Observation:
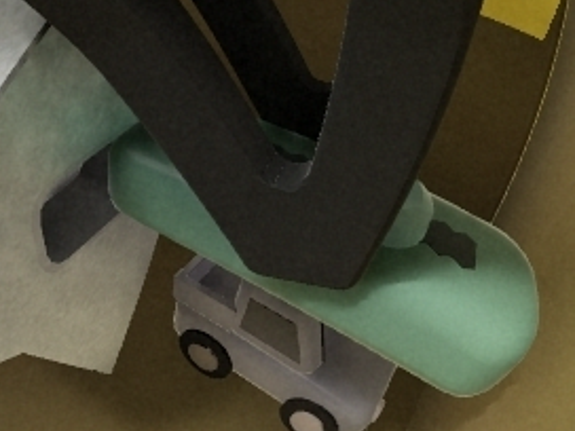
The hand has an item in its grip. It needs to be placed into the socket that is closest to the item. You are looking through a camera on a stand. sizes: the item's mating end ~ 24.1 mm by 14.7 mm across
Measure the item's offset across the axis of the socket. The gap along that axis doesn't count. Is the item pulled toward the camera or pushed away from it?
pushed

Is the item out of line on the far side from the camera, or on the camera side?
On the far side from the camera, 5.9 mm.

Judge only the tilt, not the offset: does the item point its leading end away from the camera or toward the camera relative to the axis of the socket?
toward

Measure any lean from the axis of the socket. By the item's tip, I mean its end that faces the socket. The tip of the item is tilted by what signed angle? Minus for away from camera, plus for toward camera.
+2°

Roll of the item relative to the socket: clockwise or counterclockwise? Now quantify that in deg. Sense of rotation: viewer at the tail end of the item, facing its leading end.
0°

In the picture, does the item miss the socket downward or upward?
It misses upward in the picture.

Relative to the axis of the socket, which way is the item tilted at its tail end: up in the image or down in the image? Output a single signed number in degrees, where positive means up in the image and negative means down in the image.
-3

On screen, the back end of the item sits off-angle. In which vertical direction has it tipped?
Down

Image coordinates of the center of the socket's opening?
[96, 195]

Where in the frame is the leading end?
[138, 143]

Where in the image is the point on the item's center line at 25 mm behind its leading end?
[272, 202]

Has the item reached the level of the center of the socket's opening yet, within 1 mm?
yes

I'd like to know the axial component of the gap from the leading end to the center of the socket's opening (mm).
0.6 mm

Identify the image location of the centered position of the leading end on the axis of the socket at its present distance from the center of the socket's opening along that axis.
[99, 196]

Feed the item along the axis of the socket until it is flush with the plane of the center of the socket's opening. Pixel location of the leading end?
[136, 142]
